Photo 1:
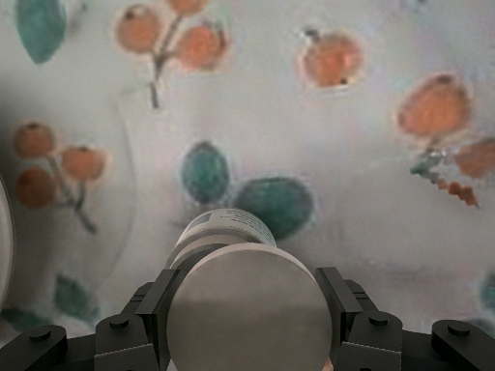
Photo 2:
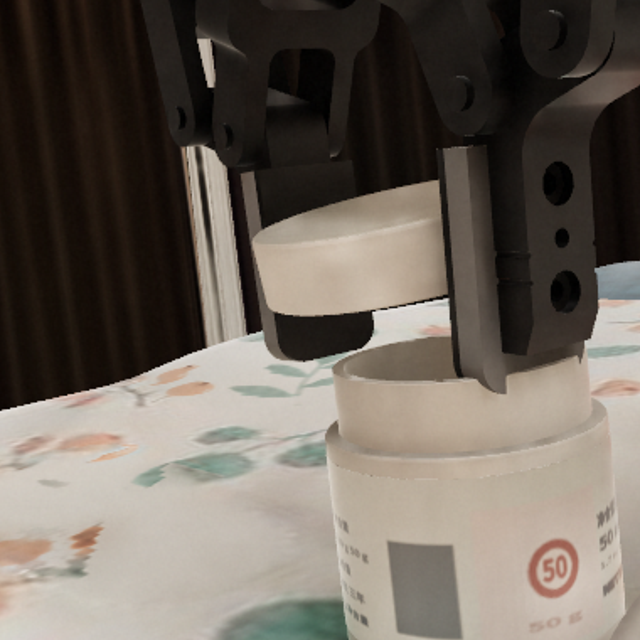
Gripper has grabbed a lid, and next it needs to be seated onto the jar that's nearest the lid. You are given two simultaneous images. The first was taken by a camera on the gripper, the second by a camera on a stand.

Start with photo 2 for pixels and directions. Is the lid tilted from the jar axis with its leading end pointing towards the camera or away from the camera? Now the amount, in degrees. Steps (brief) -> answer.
If it were straight, the lid would be seen about 84° from end-on
It's seen about 79° from end-on
Its tail end leans 84 - 79 = 5° towards the camera, so its leading end points away from the camera
Answer: 5° away

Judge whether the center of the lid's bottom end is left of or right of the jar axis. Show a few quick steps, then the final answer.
Leading end at (407, 272), jar at (457, 354)
Gap along the axis ≈ 13.9 mm
Pushed straight on, it lands at (415, 349)
Its miss has a component of 40.6 px left
Scale that way ≈ 5.77 px/mm
Offset = 40.6 / 5.77 = 7.0 mm
Answer: Left

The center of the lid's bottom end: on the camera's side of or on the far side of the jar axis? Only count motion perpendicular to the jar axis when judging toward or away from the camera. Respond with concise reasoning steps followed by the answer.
Photo 2: leading end at (407, 272), jar at (457, 354)
Photo 1: leading end at (249, 318), jar at (219, 299)
Let g be the gap along the axis, d the offset away from photo 2's camera, and s the offset to the right in photo 2
s ≈ -7.0 mm
In photo 2 it looks 15.3 mm out along the axis: 0.98 g + 0.19 d = 15.3
In photo 1 it looks 11.2 mm across the axis (right is positive): 0.89 d - 0.47 s = 11.2
Solving: g = 13.9 mm, d = 8.9 mm
Answer: Far side

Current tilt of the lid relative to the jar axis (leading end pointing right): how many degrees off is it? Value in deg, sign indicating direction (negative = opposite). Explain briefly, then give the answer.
Leading end at (407, 272)
10 mm back along its center line: (395, 217)
If it were straight, that would be at (401, 215)
The difference has a component of 6.1 px left
At about 5.71 px/mm, that's 6.1 / 5.71 = 1.1 mm
Its tail end leans asin(1.1 / 10) = 6° that way, so its leading end points right
Answer: 6

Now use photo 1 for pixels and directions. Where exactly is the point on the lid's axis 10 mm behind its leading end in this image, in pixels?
(249, 329)

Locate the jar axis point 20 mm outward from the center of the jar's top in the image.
(213, 327)

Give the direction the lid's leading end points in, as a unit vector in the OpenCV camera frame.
[0.02, -0.04, 1.00]

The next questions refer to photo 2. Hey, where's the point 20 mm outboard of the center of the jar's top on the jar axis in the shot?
(445, 237)

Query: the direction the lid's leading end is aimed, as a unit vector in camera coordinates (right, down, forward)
[0.22, 0.96, 0.18]

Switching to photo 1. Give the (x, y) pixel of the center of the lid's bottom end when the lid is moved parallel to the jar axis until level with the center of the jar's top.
(250, 299)

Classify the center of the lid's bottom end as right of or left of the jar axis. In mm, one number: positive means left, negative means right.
-11.3

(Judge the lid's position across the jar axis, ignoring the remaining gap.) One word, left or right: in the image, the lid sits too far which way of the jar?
right

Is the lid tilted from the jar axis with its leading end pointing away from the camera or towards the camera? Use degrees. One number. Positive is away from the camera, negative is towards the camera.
8

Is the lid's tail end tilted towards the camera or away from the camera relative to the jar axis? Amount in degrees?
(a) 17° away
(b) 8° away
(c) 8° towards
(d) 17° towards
c
